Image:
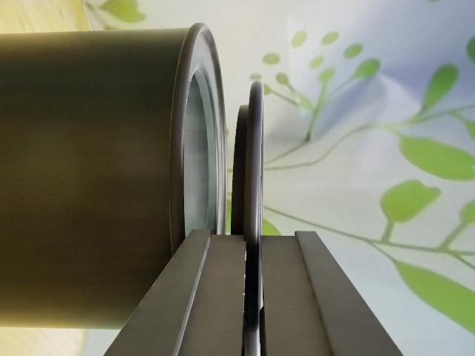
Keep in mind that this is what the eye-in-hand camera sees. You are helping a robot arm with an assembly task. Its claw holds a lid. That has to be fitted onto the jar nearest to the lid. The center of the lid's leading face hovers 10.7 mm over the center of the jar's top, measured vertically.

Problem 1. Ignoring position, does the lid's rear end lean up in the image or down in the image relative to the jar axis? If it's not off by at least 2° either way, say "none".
none
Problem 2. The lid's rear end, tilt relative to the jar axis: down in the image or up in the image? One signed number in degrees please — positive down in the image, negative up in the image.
1
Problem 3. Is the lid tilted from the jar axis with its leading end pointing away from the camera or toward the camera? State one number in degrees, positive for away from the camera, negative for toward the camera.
0
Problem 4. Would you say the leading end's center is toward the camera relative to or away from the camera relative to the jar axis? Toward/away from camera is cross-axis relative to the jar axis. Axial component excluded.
toward
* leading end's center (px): (240, 223)
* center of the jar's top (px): (213, 179)
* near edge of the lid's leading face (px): (230, 232)
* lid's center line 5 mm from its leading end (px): (256, 223)
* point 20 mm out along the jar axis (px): (270, 179)
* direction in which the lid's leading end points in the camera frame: [-1.00, -0.02, 0.07]
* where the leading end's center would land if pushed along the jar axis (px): (207, 222)
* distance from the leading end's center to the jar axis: 19.8 mm
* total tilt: 1°
